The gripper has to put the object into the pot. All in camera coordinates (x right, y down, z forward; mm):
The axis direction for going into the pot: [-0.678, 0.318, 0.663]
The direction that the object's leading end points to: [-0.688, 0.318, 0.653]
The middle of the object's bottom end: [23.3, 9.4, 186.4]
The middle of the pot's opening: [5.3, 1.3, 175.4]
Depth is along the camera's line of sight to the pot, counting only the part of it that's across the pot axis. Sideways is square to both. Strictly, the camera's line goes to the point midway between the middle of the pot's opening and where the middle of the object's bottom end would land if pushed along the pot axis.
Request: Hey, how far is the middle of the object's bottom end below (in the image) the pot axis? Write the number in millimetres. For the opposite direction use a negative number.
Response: +13.6
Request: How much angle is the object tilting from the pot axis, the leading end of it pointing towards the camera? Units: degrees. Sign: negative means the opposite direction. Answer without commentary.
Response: +1
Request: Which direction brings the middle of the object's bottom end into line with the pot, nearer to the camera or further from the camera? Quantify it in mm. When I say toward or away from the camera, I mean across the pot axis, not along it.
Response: nearer, 17.8 mm
